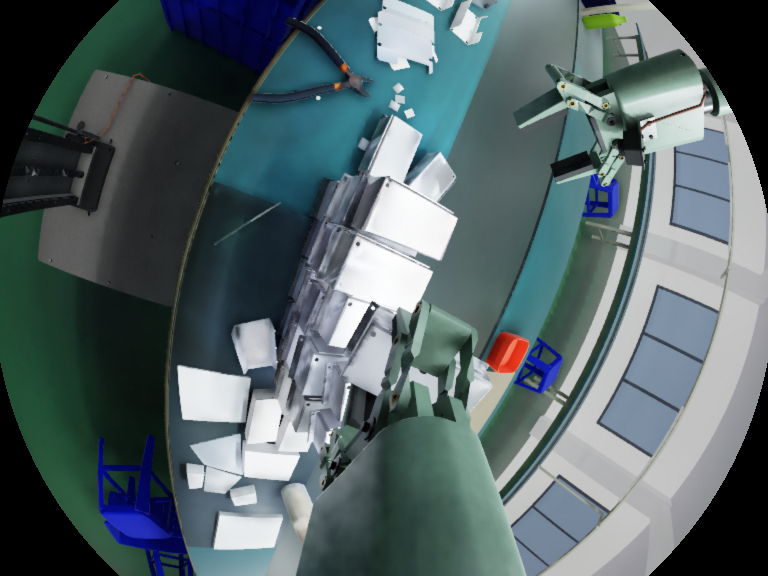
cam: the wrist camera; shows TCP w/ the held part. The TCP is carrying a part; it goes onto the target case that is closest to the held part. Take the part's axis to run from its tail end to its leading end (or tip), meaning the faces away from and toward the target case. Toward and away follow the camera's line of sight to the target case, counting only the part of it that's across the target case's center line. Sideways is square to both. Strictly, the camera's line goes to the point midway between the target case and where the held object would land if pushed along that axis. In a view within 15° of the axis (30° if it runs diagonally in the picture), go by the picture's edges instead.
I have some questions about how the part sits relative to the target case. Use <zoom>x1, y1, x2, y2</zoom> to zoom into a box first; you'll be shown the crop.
<zoom>280, 260, 540, 520</zoom>
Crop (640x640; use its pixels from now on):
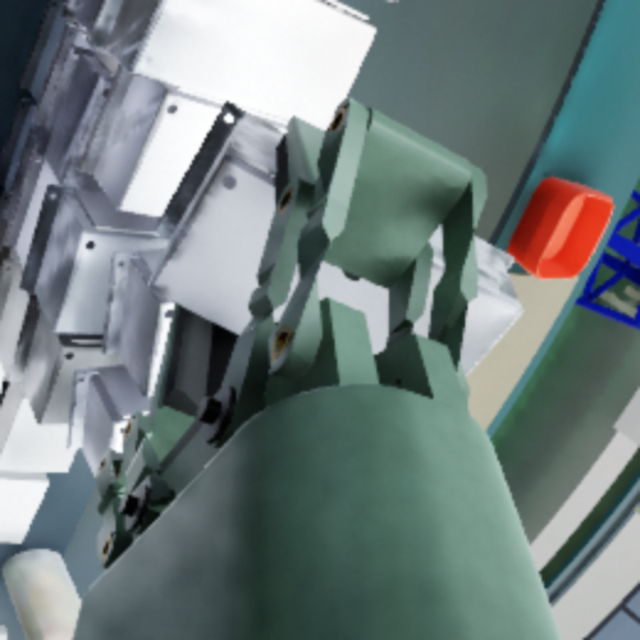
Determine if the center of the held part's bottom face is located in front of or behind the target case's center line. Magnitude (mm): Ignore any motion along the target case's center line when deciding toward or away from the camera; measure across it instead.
10 mm in front
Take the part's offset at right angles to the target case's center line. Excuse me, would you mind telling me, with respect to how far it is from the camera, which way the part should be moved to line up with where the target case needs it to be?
Farther from the camera
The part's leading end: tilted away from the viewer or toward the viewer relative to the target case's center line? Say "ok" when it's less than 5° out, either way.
Away
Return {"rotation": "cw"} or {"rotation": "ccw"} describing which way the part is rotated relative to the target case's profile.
{"rotation": "cw"}
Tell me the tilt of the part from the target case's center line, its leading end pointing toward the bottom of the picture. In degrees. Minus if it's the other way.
-22.4
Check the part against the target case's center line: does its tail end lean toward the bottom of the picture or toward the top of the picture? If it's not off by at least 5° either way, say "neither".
Down
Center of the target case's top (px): (245, 178)
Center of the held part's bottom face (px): (335, 248)
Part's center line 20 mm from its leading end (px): (335, 281)
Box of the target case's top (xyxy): [121, 95, 350, 236]
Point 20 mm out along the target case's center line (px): (270, 200)
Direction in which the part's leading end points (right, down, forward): [0.12, -0.25, 0.96]
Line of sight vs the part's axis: 29.7°
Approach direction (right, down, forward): [-0.50, -0.31, 0.81]
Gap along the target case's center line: 68 mm
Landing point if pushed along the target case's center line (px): (236, 161)
